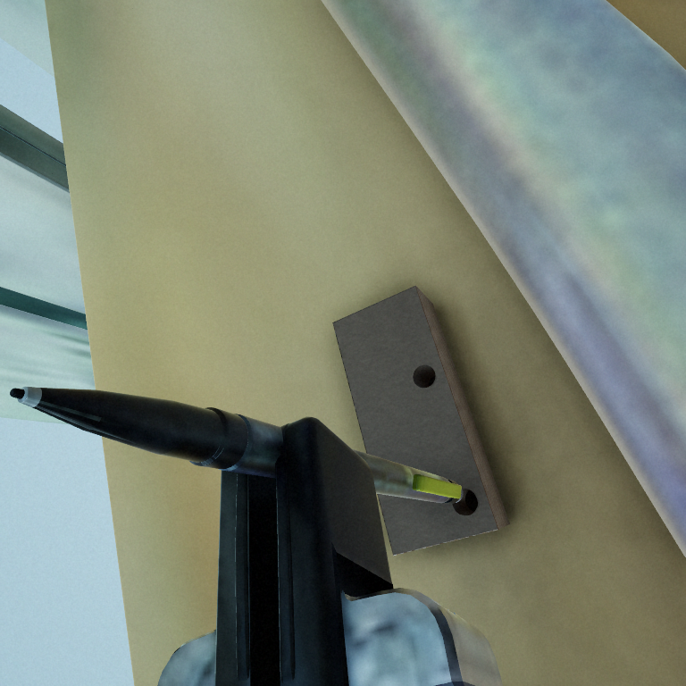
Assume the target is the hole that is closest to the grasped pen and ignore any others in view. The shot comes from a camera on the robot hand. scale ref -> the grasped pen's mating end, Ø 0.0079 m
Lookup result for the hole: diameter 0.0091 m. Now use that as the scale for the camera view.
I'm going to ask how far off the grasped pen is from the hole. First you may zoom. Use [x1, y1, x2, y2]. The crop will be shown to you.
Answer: [410, 440, 510, 540]
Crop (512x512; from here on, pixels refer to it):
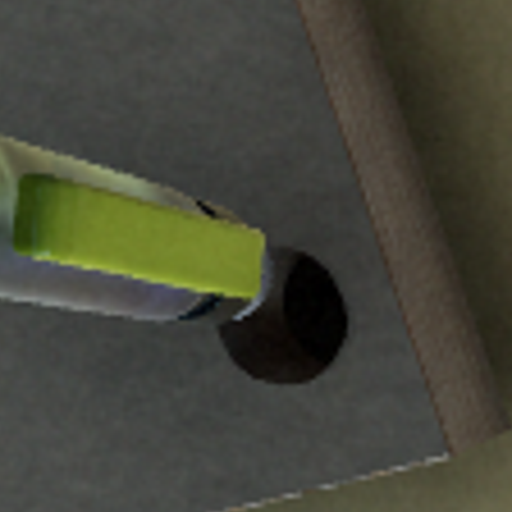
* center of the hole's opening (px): (279, 315)
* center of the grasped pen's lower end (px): (226, 269)
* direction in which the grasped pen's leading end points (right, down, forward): [0.45, 0.31, 0.84]
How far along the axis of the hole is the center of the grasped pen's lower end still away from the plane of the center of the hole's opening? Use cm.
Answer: Unclear from nearly end-on: about 0 to 1.2 cm. A look from the side would settle it.
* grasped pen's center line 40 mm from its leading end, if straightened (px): (33, 287)
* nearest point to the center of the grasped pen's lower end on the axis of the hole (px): (249, 320)
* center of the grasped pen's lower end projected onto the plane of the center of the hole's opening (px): (257, 266)
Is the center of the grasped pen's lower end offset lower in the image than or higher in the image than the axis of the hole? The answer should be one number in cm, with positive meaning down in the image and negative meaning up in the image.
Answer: -0.3
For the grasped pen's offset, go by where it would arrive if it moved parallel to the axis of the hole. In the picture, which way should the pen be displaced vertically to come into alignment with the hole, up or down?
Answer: Down
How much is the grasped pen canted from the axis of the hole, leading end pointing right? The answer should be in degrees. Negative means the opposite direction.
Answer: 1
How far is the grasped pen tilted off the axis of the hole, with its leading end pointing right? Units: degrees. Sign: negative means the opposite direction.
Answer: 1
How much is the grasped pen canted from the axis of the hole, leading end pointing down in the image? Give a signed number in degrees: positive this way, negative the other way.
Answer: 5
